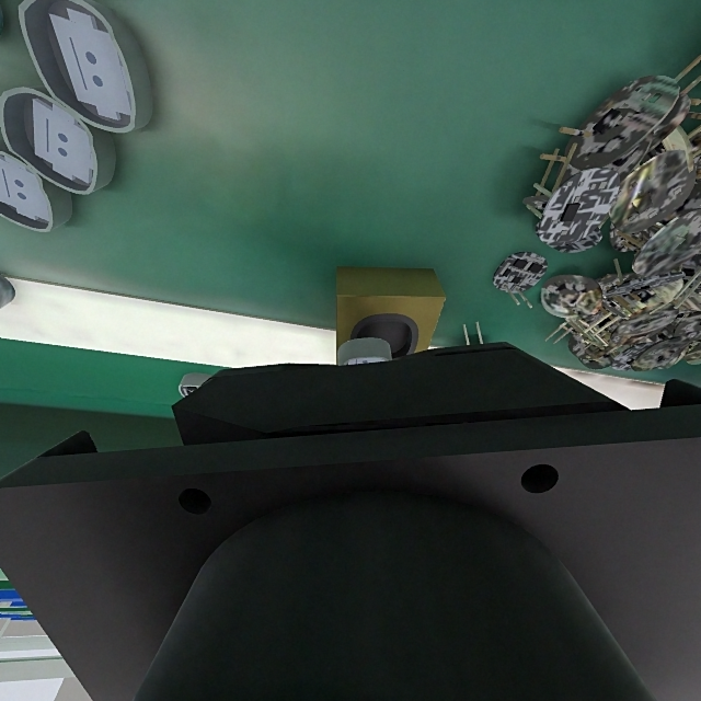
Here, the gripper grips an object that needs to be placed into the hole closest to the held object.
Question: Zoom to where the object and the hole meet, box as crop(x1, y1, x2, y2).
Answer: crop(290, 230, 480, 420)
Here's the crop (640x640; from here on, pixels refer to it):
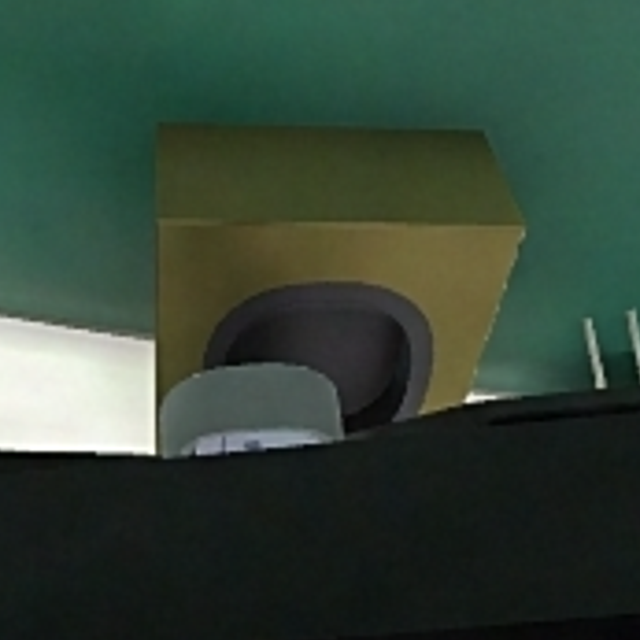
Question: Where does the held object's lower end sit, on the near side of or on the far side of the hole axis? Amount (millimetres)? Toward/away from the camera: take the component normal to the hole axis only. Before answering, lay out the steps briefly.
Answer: Leading end at (247, 411), hole at (315, 383)
Gap along the axis ≈ 9.7 mm
Pushed straight in, it lands at (244, 365)
Its miss has a component of 26.9 px to the near side
Scale that way ≈ 4.67 px/mm
Offset = 26.9 / 4.67 = 5.8 mm
=> near side, 5.8 mm
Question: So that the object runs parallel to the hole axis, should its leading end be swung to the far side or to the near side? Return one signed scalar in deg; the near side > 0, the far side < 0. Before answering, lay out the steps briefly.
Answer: Leading end at (247, 411)
10 mm back along its center line: (253, 476)
If it were straight, that would be at (252, 464)
The difference has a component of 13.9 px to the far side
At about 4.67 px/mm, that's 13.9 / 4.67 = 3.0 mm
Its rear end leans asin(3.0 / 10) = 17° that way, so its leading end points to the near side
=> -17
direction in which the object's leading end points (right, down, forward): [-0.06, -0.89, 0.45]
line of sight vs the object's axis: 64°
